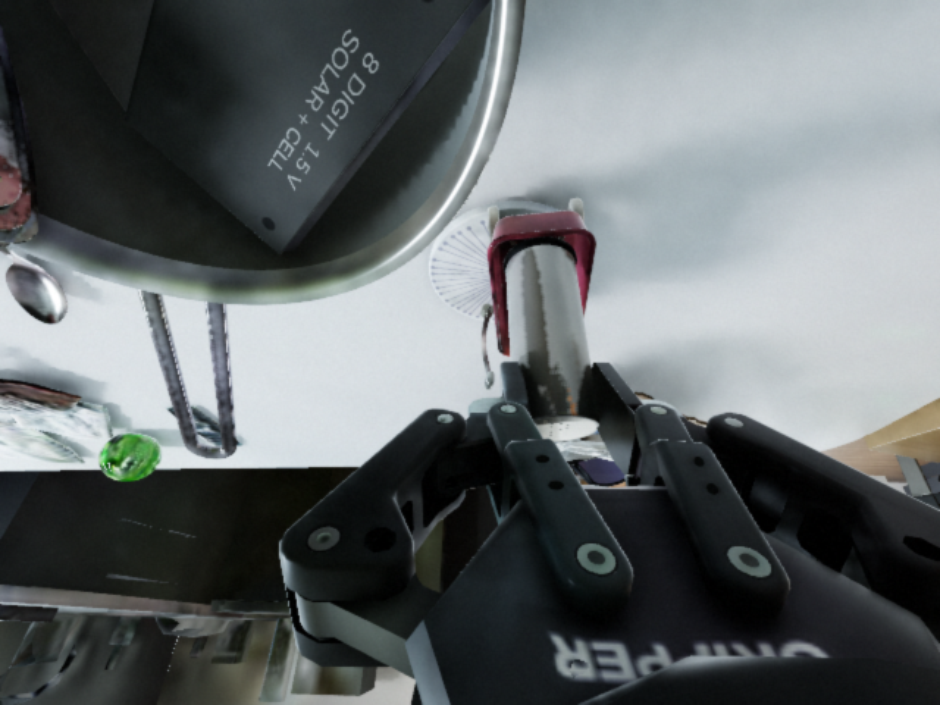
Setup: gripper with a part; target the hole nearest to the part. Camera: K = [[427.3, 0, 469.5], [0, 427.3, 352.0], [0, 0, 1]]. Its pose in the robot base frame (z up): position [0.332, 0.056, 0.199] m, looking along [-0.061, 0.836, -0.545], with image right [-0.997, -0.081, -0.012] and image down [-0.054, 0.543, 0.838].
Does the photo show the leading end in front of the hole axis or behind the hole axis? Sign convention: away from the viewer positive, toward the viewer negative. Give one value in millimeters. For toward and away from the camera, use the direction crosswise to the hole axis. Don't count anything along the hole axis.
-35.0

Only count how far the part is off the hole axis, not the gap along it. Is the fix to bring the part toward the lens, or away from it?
Away from the lens, 35.0 mm.

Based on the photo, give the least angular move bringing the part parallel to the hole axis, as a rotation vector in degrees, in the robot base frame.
[4, 1, 0]

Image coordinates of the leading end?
[539, 261]

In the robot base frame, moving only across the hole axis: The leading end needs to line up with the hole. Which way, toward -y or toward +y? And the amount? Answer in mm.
34.1 mm +y

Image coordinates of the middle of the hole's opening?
[539, 305]

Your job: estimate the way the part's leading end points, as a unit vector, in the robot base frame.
[0.02, -0.08, -1.00]

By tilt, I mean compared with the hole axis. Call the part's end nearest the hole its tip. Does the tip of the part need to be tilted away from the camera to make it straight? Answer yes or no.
yes

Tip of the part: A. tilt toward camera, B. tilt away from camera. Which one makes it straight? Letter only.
B

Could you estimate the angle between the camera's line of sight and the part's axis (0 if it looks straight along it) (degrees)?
50

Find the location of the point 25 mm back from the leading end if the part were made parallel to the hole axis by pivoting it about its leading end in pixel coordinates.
[543, 302]

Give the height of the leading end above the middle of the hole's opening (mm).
1.7

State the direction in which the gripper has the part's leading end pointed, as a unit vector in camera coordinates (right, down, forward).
[0.00, -0.88, 0.48]

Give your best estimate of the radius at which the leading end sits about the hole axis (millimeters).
35.0
